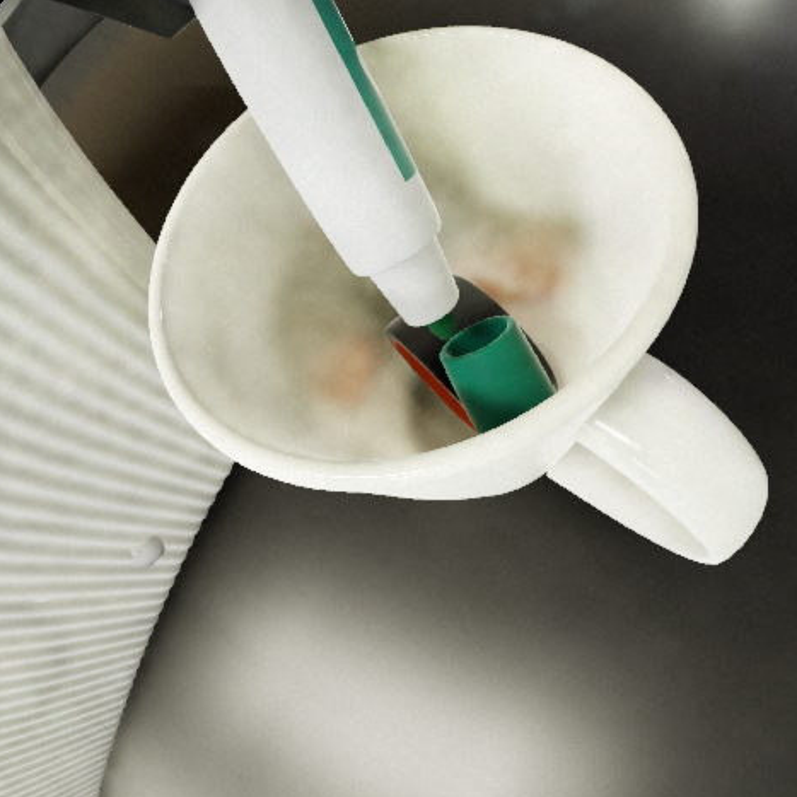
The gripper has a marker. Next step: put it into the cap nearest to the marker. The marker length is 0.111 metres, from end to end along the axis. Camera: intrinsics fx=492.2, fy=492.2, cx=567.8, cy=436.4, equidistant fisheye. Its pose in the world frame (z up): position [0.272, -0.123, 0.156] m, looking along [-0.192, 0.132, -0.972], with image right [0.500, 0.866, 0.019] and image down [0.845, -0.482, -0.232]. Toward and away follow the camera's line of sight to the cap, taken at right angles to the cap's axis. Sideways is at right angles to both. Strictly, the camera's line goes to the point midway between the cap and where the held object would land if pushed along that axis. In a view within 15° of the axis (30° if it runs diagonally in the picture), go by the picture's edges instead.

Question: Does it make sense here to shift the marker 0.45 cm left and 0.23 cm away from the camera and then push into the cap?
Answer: No. That move goes the wrong way. Tilt the marker's tail end 3° right and 12° away from the camera, pivoting on its leading end. Shift the marker 0.45 cm right and 0.23 cm away from the camera. Then guide it straight in.
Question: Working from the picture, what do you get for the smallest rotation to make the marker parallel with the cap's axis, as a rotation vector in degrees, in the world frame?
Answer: [-3, -12, -2]
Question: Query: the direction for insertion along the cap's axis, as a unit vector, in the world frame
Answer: [0.68, 0.00, -0.73]
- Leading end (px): [449, 335]
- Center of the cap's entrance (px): [476, 336]
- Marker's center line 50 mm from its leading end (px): [313, 97]
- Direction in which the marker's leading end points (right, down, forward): [0.29, 0.60, 0.74]
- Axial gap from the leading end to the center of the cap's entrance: 0.36 cm
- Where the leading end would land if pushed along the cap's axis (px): [457, 350]
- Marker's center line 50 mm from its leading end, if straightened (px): [333, 94]
